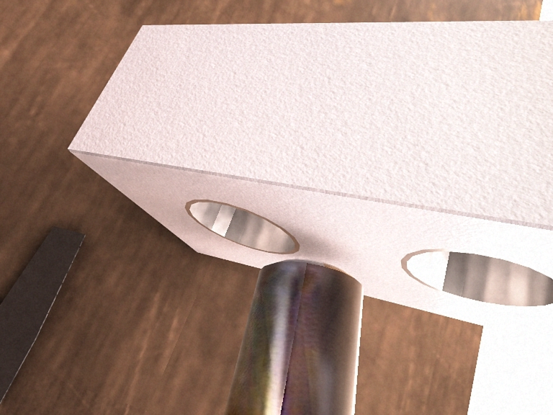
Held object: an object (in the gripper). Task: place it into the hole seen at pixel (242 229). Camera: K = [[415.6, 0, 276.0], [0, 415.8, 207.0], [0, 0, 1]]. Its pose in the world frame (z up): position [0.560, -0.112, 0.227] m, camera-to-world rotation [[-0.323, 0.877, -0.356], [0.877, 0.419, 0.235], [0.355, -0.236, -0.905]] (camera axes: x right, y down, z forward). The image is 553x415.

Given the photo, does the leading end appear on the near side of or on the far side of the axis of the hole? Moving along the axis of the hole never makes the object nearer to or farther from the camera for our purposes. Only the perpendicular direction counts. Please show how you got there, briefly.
Leading end at (311, 274), hole at (242, 229)
Gap along the axis ≈ 9.4 mm
Pushed straight in, it lands at (319, 248)
Its miss has a component of 7.8 px to the near side
Scale that way ≈ 0.82 px/mm
Offset = 7.8 / 0.82 = 9.5 mm
Answer: Near side
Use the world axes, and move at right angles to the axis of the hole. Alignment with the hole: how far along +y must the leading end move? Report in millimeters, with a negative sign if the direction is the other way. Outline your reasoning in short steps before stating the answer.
Move right ≈ -28.6 mm, along [0.00, 0.96, 0.28]
Move to the far side ≈ 9.5 mm, along [0.00, 0.28, -0.96]
y: -28.6 × 0.96 + 9.5 × 0.28 = -24.8 mm
Answer: -24.8
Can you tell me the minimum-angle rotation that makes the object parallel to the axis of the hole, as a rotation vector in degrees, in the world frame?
[0, 8, -5]
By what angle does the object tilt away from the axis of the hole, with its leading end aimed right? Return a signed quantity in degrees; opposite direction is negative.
-7
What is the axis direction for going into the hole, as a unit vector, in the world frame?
[-1.00, 0.00, 0.00]
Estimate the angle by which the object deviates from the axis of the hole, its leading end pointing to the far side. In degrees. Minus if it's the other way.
7
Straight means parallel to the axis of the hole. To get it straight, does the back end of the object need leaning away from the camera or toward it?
Away from the camera
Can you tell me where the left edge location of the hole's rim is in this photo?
(189, 210)
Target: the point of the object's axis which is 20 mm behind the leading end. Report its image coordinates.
(302, 333)
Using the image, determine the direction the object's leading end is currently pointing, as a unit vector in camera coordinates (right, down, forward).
[0.19, -0.87, 0.46]
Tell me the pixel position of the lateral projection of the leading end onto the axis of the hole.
(232, 252)
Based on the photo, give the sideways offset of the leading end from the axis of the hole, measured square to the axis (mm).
30.1
